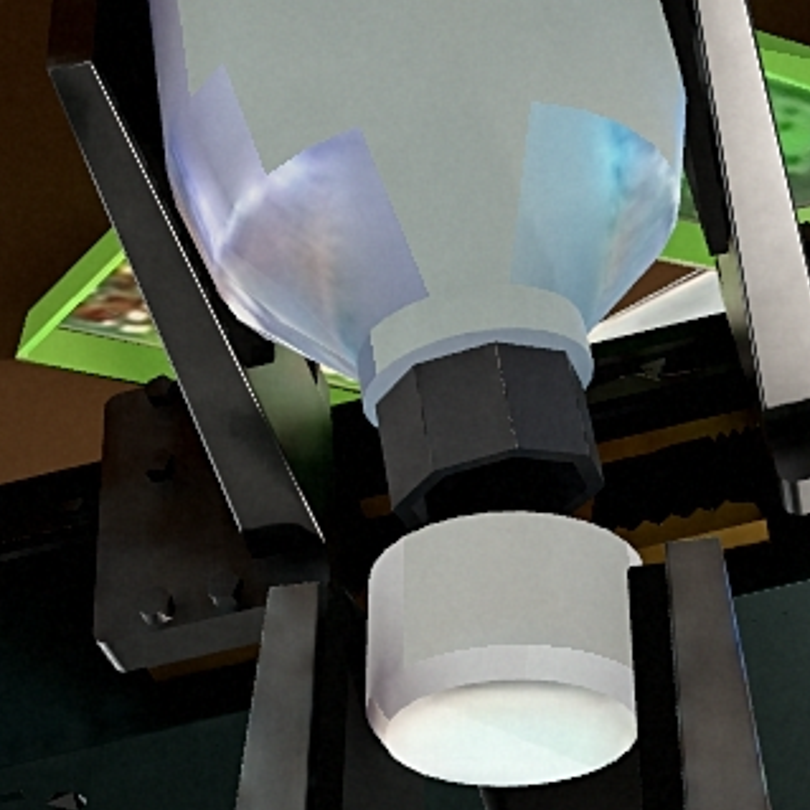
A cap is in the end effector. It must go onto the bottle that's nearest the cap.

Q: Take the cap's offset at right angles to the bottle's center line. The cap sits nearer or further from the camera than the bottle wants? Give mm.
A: Further, 4.8 mm.

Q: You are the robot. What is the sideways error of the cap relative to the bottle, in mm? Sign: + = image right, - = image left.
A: -0.7 mm

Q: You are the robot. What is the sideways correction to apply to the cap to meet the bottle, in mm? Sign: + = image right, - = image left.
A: +0.7 mm

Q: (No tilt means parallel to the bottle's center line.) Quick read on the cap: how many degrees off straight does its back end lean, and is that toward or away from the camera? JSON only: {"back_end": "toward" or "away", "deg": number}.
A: {"back_end": "toward", "deg": 7.7}

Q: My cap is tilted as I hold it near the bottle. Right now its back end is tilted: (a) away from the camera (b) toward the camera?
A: b

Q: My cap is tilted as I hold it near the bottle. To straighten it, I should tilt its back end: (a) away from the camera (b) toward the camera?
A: a

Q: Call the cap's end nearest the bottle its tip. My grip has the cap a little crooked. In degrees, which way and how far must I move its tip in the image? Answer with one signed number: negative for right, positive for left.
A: 8.1°

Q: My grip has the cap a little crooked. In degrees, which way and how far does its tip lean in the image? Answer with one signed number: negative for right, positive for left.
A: -8.1°

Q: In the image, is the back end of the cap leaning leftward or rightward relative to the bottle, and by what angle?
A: Leftward, 8.1°
